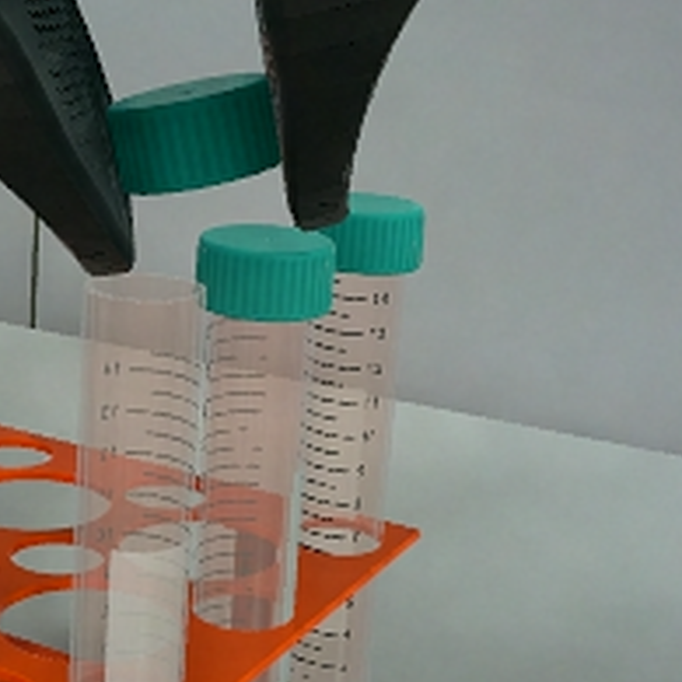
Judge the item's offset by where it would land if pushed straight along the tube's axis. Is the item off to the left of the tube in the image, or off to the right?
It's off to the right.
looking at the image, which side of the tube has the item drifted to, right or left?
right
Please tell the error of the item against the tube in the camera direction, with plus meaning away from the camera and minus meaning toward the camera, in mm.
-11.9 mm
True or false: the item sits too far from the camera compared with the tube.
False
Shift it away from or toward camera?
Away
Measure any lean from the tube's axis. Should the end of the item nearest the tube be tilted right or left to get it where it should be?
left
